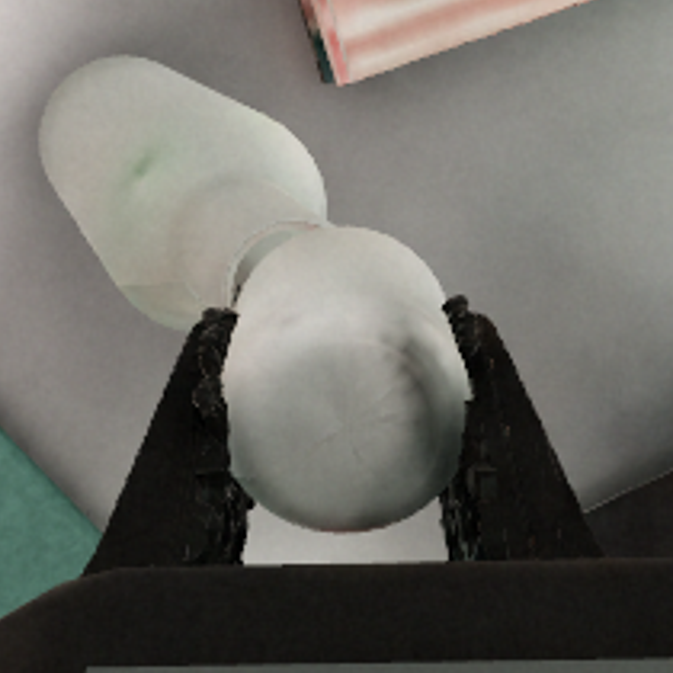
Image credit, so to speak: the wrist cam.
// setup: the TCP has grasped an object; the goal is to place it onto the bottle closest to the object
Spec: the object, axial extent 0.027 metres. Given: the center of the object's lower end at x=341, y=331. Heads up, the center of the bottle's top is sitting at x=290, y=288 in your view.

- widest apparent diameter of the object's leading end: 216 px
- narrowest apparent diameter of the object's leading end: 204 px
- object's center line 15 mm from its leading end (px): x=342, y=379
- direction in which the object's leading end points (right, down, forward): [0.01, -0.26, 0.97]
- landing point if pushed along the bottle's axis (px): x=289, y=285
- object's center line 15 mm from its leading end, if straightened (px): x=390, y=374
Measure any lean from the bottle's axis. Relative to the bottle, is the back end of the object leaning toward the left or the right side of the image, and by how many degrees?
Toward the left side, 18 degrees
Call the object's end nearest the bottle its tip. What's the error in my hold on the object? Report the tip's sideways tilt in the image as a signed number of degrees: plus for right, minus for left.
18°
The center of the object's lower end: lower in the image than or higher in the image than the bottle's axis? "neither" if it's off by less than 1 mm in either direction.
neither
